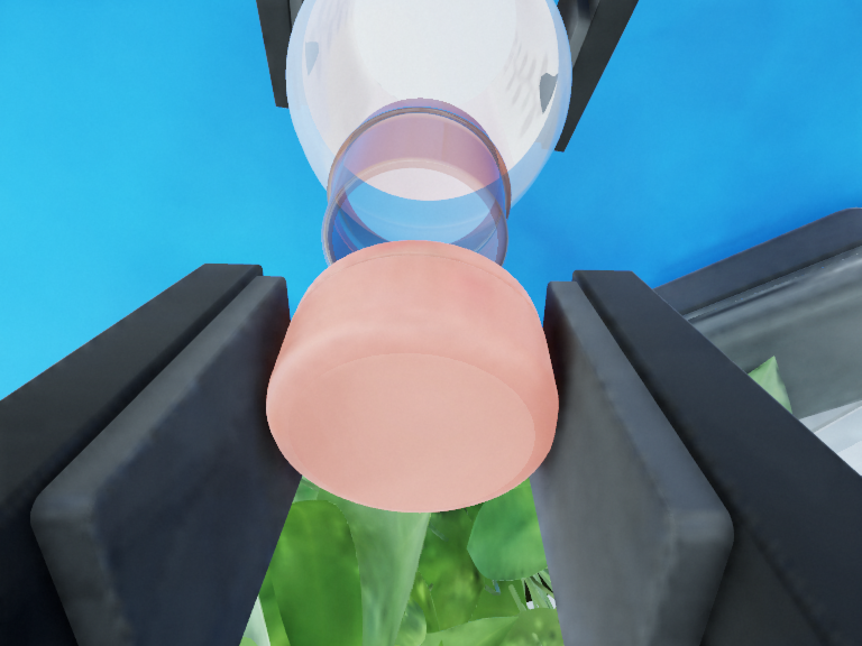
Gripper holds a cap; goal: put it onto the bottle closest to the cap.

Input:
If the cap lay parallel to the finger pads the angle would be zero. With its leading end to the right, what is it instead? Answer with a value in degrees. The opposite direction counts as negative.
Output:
0
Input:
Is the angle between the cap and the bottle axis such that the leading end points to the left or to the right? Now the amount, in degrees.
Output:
0 degrees
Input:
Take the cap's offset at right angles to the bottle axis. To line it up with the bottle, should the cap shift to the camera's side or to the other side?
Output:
the camera's side
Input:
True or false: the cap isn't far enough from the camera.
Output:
False
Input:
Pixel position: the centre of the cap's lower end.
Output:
(418, 342)
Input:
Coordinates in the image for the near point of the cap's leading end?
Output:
(428, 237)
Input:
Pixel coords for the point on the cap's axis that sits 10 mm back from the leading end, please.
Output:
(414, 405)
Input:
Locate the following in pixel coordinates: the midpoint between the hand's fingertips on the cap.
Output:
(416, 380)
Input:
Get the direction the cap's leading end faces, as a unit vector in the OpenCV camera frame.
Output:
[0.02, -0.64, 0.77]
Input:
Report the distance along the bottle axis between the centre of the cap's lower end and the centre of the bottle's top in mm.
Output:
13.4 mm
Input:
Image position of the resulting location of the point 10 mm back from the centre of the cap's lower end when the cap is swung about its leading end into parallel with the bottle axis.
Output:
(413, 403)
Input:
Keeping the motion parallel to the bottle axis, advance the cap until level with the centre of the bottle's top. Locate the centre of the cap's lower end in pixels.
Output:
(422, 281)
